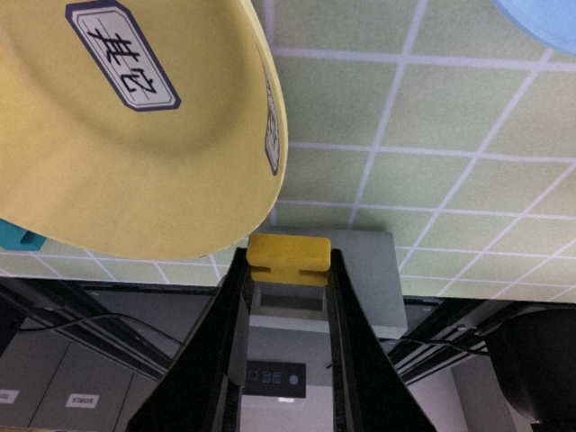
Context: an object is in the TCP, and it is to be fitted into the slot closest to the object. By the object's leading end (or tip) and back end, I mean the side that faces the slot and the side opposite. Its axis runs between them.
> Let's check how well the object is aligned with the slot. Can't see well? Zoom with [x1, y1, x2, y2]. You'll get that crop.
[240, 200, 390, 350]
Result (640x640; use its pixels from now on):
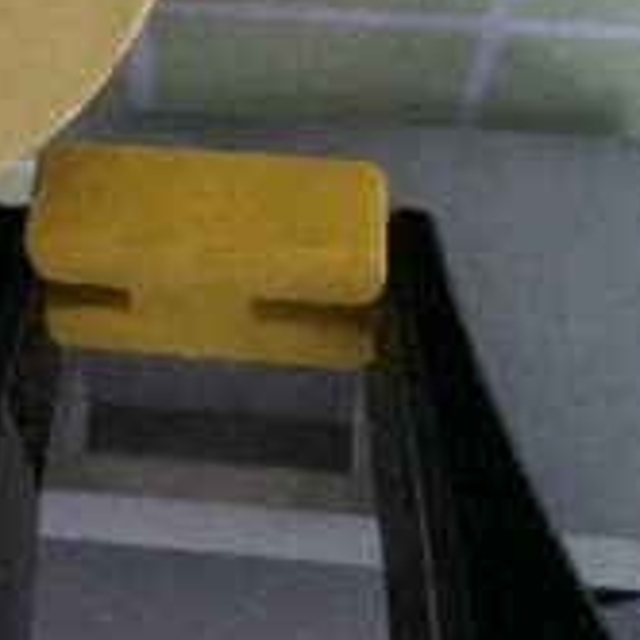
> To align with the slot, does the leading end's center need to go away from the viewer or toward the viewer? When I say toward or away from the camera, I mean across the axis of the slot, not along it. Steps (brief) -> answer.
Leading end at [213, 312], slot at [214, 413]
Gap along the axis ≈ 22.3 mm
Pushed straight in, it lands at [217, 399]
Its miss has a component of 14.4 px away from the viewer
Scale that way ≈ 7.8 px/mm
Offset = 14.4 / 7.8 = 1.8 mm
Final answer: Toward
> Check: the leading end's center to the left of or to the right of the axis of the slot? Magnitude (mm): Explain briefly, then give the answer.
Leading end at [213, 312], slot at [214, 413]
Gap along the axis ≈ 22.3 mm
Pushed straight in, it lands at [217, 399]
Its miss has a component of 4.2 px to the right
Scale that way ≈ 8.24 px/mm
Offset = 4.2 / 8.24 = 0.5 mm
Final answer: Right, 0.5 mm
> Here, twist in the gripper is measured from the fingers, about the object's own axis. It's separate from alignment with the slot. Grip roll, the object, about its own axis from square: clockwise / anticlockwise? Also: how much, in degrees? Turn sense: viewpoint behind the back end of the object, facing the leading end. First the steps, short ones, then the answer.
Across its leading end, its midline runs from [61, 301] to [368, 325]
Square in the fingers, that would run from [59, 311] to [368, 314]
So it's rolled about 4° clockwise
Final answer: Clockwise, 4°
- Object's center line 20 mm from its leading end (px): [207, 210]
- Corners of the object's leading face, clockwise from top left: [70, 257], [369, 280], [367, 372], [52, 346]
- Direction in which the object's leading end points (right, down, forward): [0.03, 0.64, 0.76]
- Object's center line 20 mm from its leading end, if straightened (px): [207, 213]
